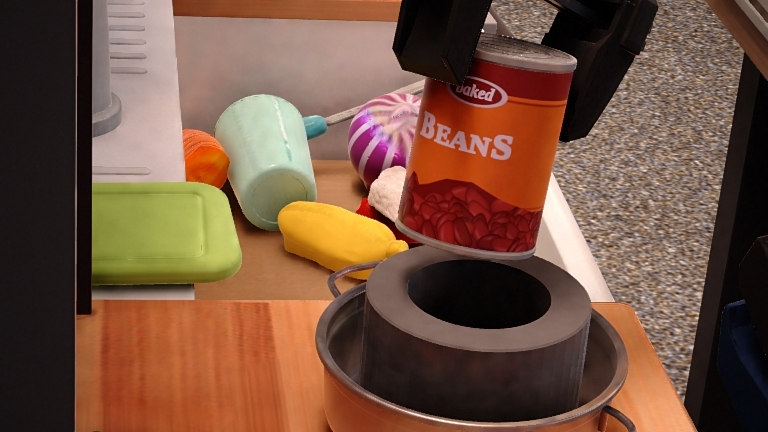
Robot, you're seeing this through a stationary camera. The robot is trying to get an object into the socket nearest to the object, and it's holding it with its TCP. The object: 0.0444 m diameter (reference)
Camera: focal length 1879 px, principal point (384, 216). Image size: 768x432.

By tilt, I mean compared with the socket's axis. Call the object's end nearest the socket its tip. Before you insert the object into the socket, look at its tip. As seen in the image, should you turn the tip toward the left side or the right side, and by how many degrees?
The right side, 5.7 degrees

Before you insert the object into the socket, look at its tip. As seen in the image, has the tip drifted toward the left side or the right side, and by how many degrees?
The left side, 5.7 degrees

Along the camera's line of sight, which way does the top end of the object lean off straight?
Away from the camera

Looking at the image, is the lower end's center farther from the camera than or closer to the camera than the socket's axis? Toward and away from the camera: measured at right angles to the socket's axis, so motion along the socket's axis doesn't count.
Farther

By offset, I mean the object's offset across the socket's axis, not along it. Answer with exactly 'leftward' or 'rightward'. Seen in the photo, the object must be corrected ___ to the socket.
rightward

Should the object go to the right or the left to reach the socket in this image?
The right

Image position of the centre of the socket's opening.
(478, 293)

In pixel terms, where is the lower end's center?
(464, 238)

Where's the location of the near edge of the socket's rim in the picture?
(475, 328)

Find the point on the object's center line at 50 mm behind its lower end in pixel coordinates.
(497, 82)

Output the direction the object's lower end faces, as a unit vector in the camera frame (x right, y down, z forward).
[-0.19, 0.95, 0.24]

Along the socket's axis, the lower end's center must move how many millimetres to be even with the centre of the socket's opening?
17 mm

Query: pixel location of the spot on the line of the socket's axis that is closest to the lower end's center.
(484, 244)

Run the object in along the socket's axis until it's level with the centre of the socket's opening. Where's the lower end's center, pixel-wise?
(459, 286)
